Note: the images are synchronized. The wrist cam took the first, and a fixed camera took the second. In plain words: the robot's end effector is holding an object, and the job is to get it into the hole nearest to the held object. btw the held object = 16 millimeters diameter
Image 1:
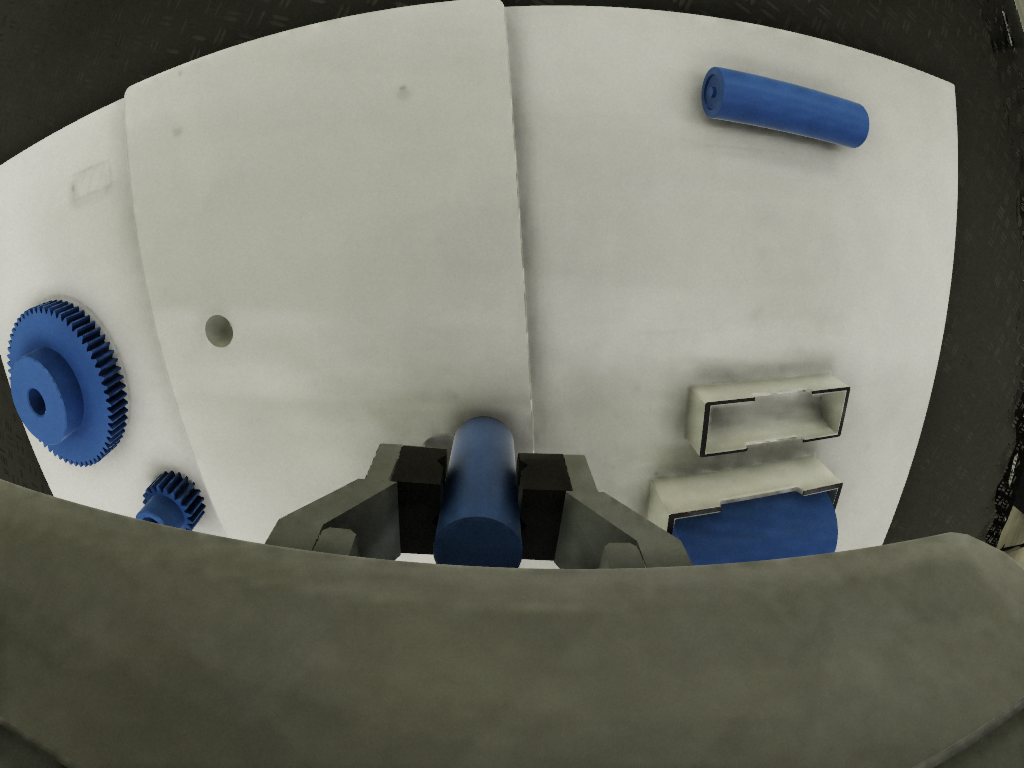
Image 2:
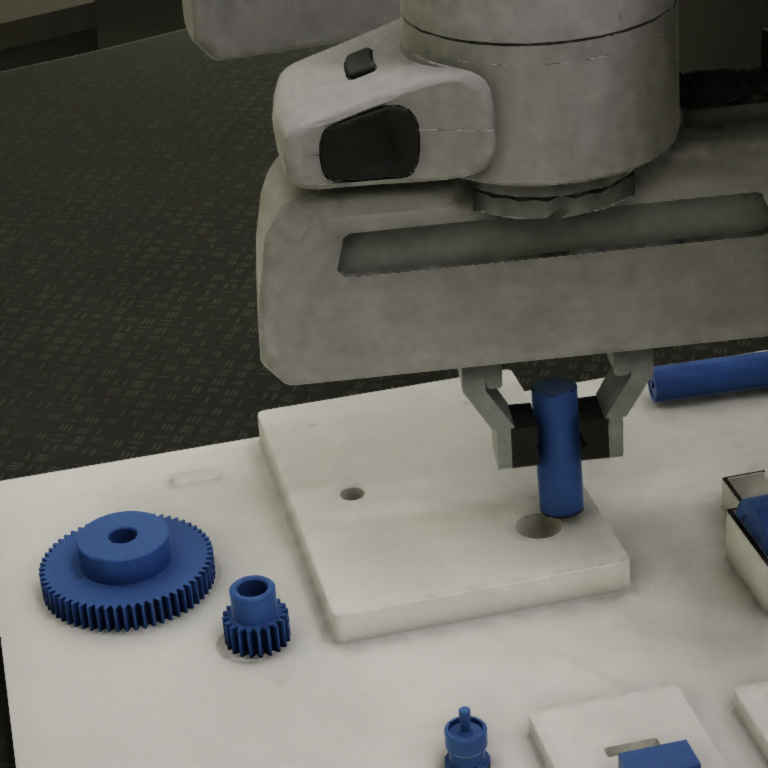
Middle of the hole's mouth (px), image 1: [447, 461]
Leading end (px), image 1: [483, 443]
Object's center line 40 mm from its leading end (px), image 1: [478, 528]
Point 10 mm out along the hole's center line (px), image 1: [445, 480]
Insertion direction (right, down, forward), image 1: [-0.05, -0.37, 0.93]
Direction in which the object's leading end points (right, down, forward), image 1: [-0.03, -0.30, 0.95]
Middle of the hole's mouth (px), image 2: [538, 525]
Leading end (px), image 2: [562, 508]
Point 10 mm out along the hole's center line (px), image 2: [537, 501]
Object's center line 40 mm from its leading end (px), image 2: [555, 408]
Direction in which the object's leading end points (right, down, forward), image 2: [0.09, 0.91, 0.40]
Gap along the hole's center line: 1.5 mm
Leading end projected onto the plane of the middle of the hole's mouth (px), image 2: [562, 512]
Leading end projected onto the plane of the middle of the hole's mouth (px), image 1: [483, 440]
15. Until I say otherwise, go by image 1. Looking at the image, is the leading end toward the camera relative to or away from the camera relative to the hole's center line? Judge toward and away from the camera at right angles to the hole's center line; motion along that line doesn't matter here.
Toward
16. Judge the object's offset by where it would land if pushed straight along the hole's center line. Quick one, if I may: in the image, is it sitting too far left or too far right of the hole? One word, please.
right
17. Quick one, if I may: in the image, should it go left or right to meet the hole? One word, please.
left
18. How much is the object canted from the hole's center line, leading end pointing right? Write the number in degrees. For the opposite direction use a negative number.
1
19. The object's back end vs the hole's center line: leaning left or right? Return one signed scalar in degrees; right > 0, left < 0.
-1
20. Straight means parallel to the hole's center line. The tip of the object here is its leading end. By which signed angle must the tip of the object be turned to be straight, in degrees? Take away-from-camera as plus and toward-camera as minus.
-4°
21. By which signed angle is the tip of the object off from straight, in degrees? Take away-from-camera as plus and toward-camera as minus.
+4°
